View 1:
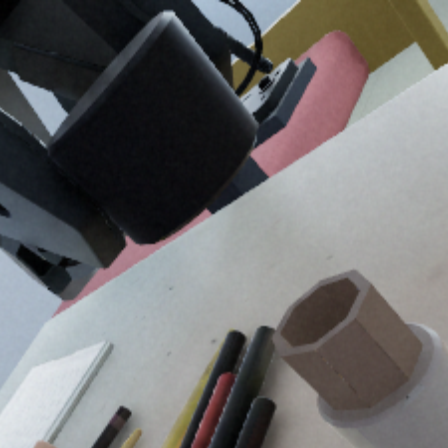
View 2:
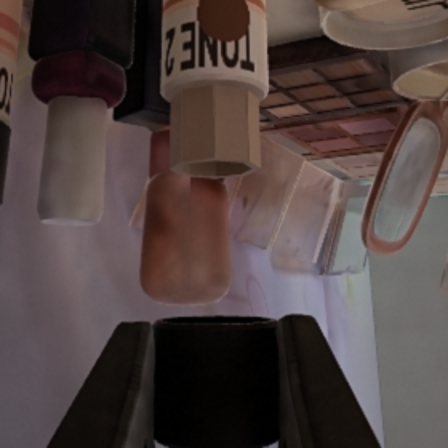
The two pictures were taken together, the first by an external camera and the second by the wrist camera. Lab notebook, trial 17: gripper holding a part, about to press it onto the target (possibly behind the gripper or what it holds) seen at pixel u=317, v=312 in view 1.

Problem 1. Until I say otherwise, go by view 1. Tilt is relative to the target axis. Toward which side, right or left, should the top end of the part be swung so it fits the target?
left
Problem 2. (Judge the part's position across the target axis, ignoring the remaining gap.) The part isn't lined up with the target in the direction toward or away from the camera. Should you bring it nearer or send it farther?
Nearer
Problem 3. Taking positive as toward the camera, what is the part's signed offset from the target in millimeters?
-1.4 mm
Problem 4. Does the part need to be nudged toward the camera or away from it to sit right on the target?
Toward it
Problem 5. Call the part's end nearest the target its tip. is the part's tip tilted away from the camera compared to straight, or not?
yes
